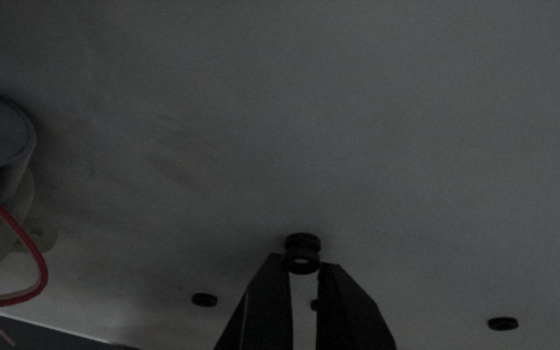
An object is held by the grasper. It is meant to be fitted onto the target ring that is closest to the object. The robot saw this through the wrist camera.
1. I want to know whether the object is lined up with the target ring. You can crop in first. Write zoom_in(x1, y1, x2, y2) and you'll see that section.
zoom_in(240, 210, 340, 310)
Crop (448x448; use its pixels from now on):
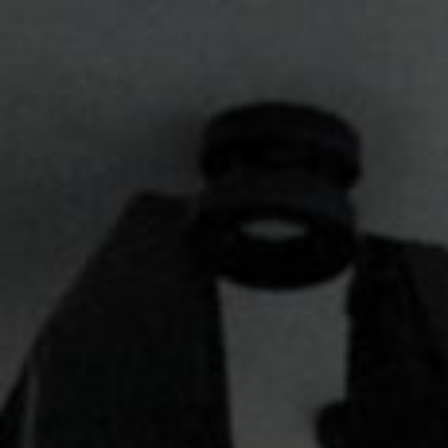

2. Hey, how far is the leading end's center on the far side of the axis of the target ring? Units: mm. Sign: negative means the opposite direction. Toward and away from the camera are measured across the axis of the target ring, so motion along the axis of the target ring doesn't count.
-1.6

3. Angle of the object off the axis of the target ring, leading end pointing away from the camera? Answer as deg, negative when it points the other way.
6.8
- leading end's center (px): (274, 214)
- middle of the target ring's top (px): (279, 172)
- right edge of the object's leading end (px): (360, 218)
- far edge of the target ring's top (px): (277, 209)
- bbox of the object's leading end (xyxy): [188, 165, 360, 259]
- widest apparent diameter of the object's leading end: 171 px
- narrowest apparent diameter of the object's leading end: 94 px
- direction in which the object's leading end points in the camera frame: [0.06, -0.71, 0.71]
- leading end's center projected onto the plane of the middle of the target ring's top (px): (276, 159)
